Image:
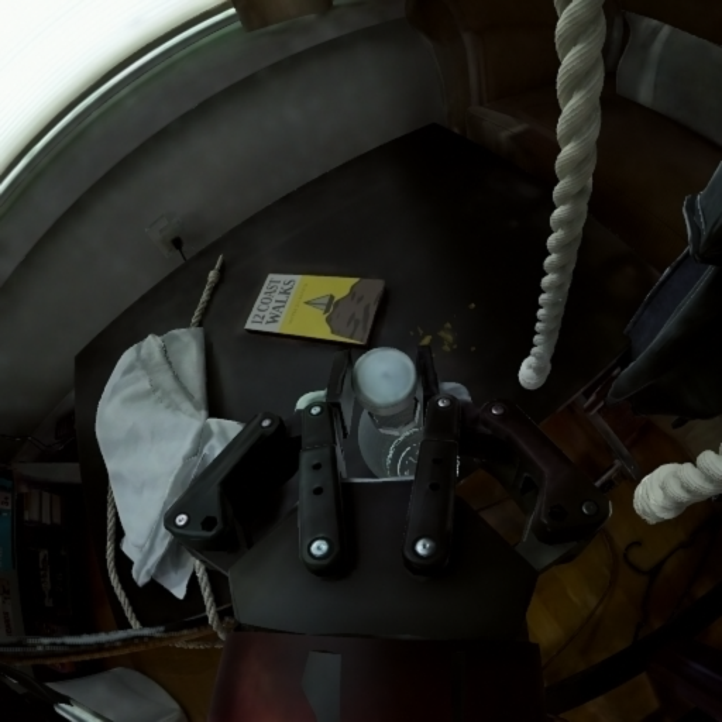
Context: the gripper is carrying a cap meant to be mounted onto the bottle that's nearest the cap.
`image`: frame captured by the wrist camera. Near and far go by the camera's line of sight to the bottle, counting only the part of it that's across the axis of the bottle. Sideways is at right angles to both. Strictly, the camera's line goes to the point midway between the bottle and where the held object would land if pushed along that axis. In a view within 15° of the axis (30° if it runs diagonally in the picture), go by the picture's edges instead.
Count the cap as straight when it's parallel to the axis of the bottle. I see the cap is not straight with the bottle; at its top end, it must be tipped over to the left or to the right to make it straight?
It must be tipped to the left.

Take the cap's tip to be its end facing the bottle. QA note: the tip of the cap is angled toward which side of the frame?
Left

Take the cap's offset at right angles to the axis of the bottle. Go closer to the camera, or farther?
Closer.

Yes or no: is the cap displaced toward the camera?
No
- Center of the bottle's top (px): [392, 406]
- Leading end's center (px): [385, 385]
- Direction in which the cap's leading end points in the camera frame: [0.16, 0.44, 0.89]
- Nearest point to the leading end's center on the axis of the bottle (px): [391, 404]
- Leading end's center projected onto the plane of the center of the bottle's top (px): [386, 388]
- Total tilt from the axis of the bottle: 5°
